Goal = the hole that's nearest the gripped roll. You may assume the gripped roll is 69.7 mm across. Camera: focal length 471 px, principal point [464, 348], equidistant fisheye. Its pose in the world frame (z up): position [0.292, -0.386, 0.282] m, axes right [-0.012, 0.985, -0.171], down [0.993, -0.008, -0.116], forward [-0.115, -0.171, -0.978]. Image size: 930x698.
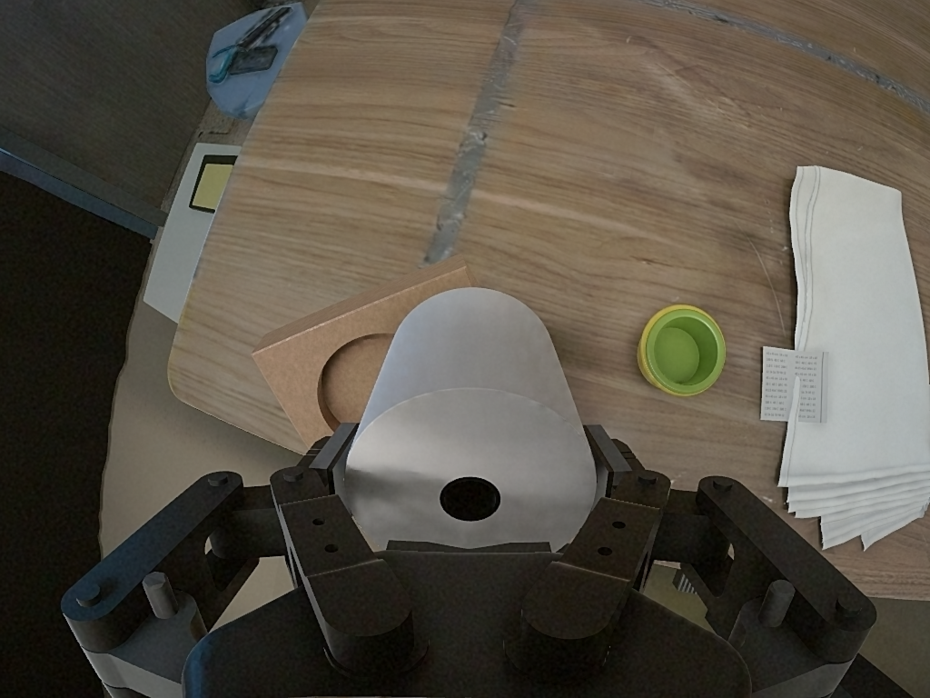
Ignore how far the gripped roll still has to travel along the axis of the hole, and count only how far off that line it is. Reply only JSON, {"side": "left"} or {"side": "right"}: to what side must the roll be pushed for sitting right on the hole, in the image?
{"side": "left"}
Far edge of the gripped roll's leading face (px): [471, 436]
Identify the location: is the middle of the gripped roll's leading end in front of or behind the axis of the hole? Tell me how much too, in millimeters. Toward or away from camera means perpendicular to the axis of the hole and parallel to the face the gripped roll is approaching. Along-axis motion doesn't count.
In front, 29 mm
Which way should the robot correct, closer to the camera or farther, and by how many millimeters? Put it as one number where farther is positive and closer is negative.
+29 mm
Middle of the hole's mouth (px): [386, 398]
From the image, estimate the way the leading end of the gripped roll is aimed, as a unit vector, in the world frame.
[-0.51, -0.13, -0.85]
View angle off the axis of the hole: 30°
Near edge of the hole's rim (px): [381, 333]
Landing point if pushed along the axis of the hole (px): [465, 340]
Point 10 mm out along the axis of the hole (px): [385, 409]
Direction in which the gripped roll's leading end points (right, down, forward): [0.02, -0.41, 0.91]
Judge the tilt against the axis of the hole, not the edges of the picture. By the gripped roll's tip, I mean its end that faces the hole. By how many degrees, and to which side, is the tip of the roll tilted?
7° to the right
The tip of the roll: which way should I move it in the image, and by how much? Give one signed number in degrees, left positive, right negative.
7°
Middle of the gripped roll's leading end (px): [472, 367]
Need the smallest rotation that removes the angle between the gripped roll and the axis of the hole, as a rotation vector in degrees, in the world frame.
[-6, 1, 3]
